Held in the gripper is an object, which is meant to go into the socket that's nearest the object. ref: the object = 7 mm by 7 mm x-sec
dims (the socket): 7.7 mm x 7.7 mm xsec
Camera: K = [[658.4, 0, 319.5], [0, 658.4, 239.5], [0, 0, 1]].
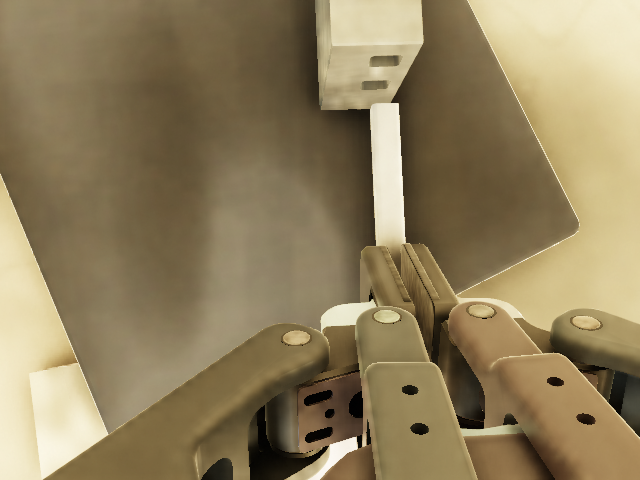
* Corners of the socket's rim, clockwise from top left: (362, 80), (391, 80), (386, 89), (358, 89)
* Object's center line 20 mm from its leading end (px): (387, 181)
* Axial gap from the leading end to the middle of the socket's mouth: 6 mm
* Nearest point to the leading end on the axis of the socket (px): (376, 107)

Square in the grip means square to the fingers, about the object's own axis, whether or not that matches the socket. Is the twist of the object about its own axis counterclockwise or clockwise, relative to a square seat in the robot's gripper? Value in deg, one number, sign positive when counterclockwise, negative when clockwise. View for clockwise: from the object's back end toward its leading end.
0.7

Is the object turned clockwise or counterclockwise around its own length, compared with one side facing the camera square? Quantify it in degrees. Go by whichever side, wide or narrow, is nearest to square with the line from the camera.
9.0° clockwise
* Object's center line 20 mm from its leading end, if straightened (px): (387, 181)
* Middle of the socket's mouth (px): (374, 85)
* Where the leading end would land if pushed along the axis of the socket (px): (382, 84)

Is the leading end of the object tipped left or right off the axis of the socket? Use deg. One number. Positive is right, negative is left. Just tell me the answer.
0.2
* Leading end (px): (384, 107)
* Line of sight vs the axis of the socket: 72.4°

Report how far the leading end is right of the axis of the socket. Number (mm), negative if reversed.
2

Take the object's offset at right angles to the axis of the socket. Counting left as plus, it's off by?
-2 mm
